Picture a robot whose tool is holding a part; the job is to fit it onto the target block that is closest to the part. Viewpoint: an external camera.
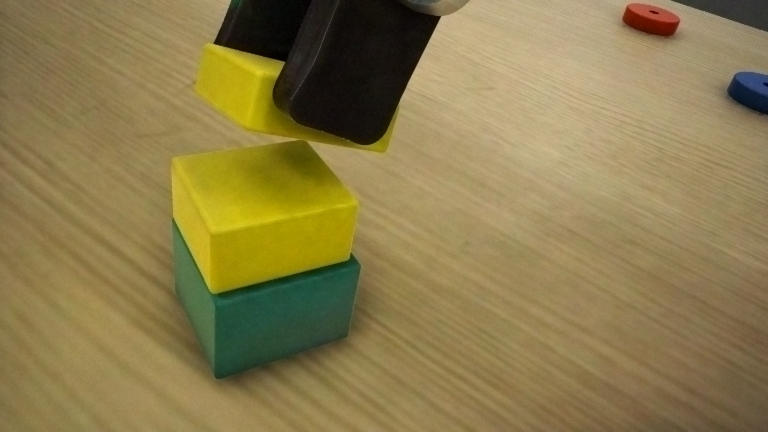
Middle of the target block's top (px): (264, 178)
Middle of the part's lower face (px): (289, 124)

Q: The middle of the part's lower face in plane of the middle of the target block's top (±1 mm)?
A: No
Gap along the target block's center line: 12.2 mm
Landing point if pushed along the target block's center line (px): (285, 173)

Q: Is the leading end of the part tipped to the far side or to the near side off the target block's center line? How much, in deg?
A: Near side, 19°

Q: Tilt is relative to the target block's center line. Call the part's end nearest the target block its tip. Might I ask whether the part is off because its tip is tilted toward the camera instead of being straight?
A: Yes

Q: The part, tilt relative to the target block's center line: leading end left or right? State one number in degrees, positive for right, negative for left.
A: -10

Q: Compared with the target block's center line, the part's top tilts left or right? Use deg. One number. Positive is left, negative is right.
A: -10

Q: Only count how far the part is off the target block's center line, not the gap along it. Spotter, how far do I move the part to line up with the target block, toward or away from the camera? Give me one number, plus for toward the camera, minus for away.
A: +2.4 mm
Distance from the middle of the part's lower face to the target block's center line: 5.0 mm
